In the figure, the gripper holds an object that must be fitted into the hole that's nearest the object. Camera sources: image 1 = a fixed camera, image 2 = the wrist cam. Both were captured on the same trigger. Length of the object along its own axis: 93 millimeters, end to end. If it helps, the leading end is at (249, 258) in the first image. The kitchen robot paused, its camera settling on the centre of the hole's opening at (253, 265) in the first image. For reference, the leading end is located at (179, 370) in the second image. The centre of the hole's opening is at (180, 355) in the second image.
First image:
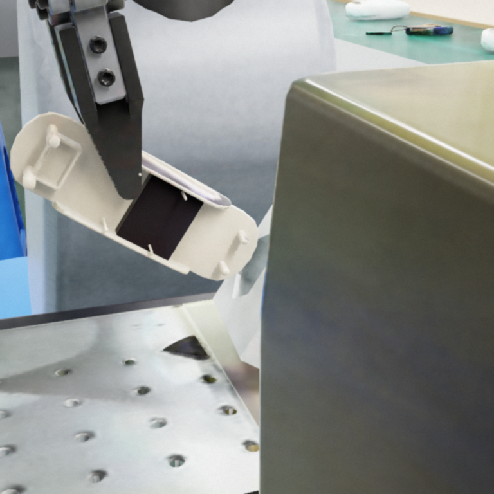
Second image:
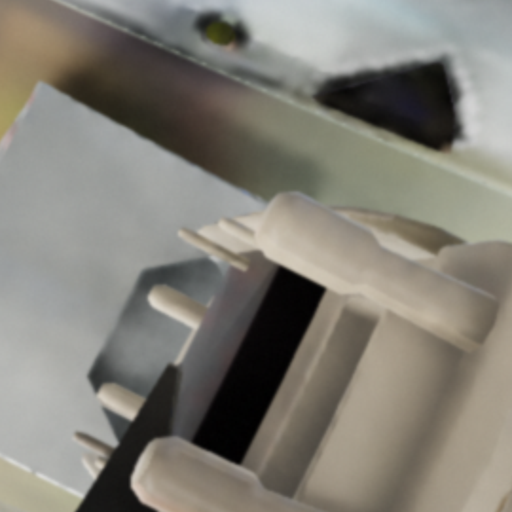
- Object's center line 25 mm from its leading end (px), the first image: (192, 228)
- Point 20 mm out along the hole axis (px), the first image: (207, 242)
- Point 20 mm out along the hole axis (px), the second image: (212, 362)
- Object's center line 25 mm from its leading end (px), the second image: (223, 385)
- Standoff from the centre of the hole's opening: 0.3 cm
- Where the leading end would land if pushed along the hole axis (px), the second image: (176, 369)
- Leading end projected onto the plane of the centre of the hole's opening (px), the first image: (255, 261)
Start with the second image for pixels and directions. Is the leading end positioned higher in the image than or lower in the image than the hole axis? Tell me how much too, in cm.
0.2 cm lower
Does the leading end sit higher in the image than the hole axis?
No
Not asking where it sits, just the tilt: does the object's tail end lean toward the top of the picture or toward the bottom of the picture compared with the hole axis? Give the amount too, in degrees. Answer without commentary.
0°
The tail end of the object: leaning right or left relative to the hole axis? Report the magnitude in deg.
0°
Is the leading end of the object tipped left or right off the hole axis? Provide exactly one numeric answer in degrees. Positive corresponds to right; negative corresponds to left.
0
